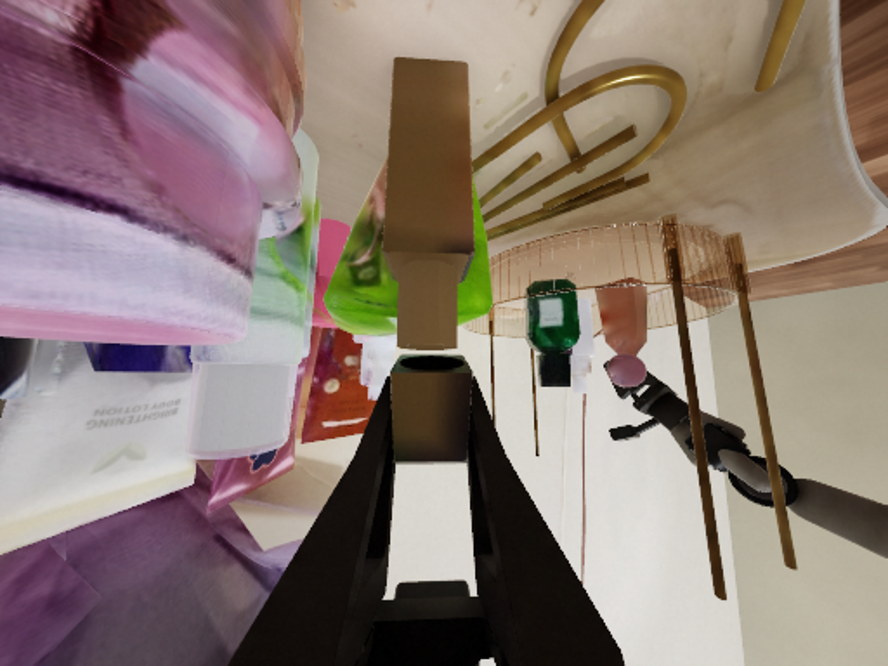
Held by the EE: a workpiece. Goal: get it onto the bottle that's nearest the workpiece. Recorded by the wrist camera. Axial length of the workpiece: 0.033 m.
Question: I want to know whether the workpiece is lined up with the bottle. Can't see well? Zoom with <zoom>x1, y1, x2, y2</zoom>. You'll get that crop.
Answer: <zoom>340, 290, 540, 490</zoom>
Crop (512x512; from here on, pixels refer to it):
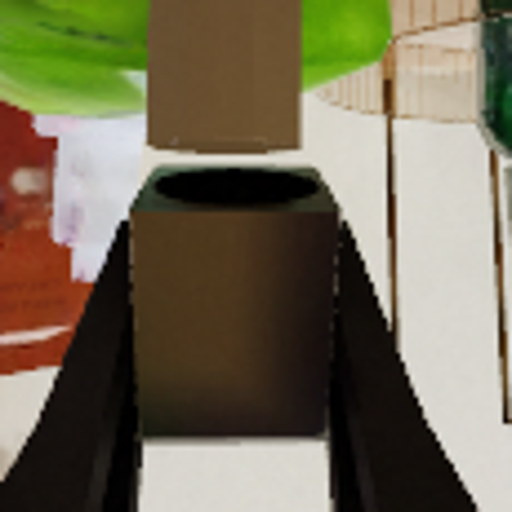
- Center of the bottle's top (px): (225, 147)
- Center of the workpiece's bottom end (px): (236, 184)
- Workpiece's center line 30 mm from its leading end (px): (233, 373)
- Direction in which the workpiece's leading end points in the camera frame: [0.02, -0.99, -0.11]
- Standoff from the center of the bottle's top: 5.2 mm
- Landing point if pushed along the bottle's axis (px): (236, 149)
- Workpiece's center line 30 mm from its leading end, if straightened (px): (233, 394)
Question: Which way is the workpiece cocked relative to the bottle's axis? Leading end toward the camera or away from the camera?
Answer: Toward
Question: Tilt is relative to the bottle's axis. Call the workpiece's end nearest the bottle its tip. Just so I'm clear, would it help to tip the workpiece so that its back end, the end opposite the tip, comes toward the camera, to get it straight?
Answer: Yes
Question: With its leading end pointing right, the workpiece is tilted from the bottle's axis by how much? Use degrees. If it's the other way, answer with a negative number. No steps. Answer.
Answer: 0
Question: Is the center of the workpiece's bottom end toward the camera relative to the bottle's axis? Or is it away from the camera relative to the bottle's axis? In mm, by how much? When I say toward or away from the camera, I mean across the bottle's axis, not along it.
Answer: Hard to tell from this view: somewhere between 20.0 mm toward and 7.0 mm away. I'd look again from closer, or from another side.
